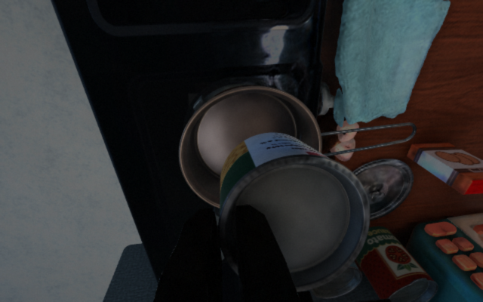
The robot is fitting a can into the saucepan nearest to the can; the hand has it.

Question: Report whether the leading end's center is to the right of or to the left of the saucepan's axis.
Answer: right
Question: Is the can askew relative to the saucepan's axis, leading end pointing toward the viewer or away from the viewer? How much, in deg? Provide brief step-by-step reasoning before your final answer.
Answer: If it were straight, the can would be seen about 39° from end-on
It's seen about 25° from end-on
Its back end leans 39 - 25 = 14° toward the viewer, so its leading end points away from the viewer
So: 14° away
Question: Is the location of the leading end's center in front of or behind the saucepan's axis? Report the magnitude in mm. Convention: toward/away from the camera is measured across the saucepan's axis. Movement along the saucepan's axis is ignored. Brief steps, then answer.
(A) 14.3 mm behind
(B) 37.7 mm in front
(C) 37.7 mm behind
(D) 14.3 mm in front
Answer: Leading end at [270, 181], saucepan at [251, 158]
Gap along the axis ≈ 11.8 mm
Pushed straight in, it lands at [266, 171]
Its miss has a component of 17.1 px away from the viewer
Scale that way ≈ 1.2 px/mm
Offset = 17.1 / 1.2 = 14.3 mm
So: A
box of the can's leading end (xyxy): [220, 132, 318, 225]
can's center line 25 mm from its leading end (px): [279, 198]
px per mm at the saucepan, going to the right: 1.5
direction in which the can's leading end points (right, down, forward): [-0.08, -0.25, 0.96]
